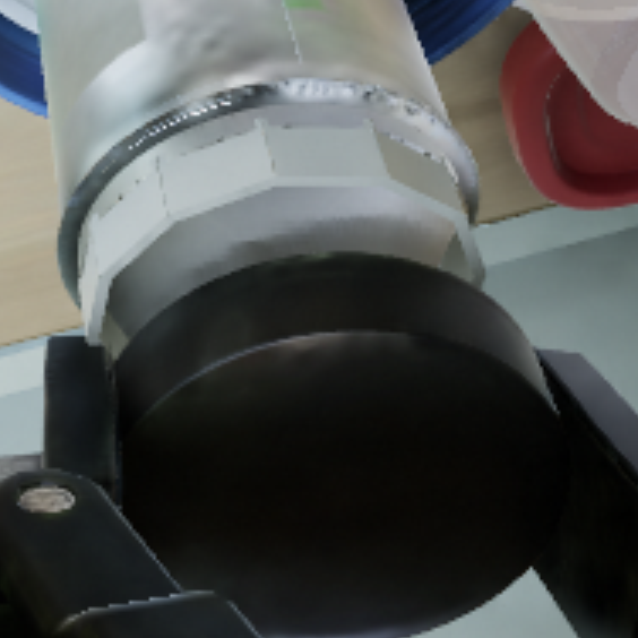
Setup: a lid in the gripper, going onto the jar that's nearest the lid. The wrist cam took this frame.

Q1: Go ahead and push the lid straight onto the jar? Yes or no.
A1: No. Tilt the lid's tail end 14° further from the camera, pivoting on its leading end. Move the lid 12.3 mm nearer to the camera. Then guide it straight on.
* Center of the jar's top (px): [283, 308]
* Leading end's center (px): [316, 426]
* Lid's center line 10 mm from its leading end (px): [331, 493]
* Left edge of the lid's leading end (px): [100, 469]
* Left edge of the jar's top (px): [90, 352]
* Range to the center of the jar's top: 15.7 cm
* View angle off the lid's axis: 46°
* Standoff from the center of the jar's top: 8.0 mm
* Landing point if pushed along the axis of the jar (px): [301, 366]
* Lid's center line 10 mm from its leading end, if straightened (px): [336, 505]
